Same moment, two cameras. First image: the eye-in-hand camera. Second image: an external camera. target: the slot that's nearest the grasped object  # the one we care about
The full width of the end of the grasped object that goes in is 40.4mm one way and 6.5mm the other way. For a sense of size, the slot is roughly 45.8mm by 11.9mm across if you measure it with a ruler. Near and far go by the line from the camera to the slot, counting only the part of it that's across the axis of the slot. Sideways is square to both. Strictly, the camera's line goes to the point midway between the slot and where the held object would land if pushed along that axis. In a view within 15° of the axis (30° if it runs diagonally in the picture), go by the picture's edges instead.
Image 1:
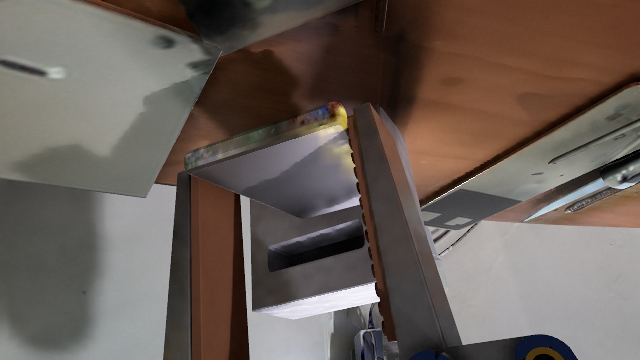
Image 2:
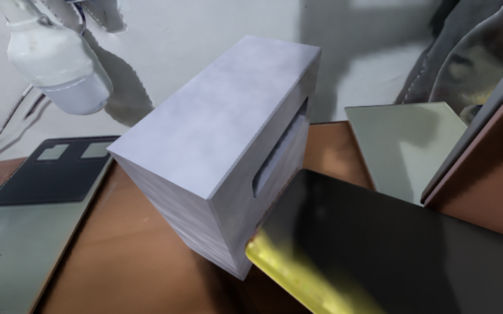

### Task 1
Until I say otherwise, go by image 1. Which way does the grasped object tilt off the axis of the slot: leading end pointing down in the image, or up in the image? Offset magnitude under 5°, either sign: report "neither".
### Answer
neither

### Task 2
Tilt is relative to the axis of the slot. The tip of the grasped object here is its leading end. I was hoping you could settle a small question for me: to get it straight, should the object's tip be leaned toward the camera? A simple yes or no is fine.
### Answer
Yes

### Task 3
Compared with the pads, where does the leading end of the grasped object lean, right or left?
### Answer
left

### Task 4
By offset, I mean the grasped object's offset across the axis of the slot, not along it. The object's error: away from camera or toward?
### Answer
Toward the camera.
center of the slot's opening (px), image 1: [313, 246]
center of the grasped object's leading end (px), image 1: [344, 202]
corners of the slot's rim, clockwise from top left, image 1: [267, 246], [361, 217], [366, 246], [268, 273]
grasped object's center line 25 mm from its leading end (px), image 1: [318, 183]
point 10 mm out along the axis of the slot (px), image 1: [299, 240]
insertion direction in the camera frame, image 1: [0.50, 0.37, 0.78]
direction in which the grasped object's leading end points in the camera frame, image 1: [0.39, 0.30, 0.87]
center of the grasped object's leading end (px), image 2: [273, 206]
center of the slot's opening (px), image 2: [284, 142]
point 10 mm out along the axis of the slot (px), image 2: [310, 151]
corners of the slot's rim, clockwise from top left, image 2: [308, 93], [305, 117], [254, 201], [251, 180]
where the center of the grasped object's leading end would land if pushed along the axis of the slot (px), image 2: [260, 200]
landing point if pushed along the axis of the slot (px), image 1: [349, 206]
